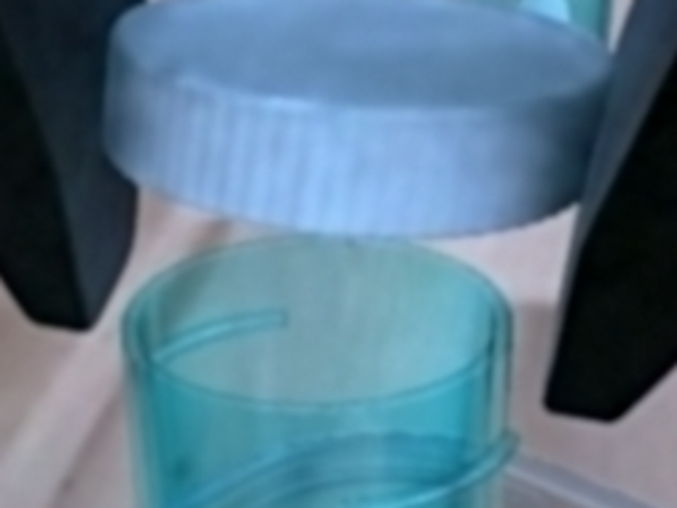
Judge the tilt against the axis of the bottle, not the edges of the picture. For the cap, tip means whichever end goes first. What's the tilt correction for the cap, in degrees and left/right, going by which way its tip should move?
6.9° right

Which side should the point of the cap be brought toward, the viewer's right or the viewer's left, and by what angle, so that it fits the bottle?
The viewer's right, 6.9°

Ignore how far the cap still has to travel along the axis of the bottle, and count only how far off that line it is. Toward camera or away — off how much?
2.1 mm toward the camera.

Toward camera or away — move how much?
2.1 mm away from the camera.

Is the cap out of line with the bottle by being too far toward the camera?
Yes

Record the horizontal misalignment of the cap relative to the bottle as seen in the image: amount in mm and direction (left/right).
1.7 mm right

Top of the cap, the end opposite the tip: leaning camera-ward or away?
Away

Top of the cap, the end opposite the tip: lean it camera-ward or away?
Camera-ward
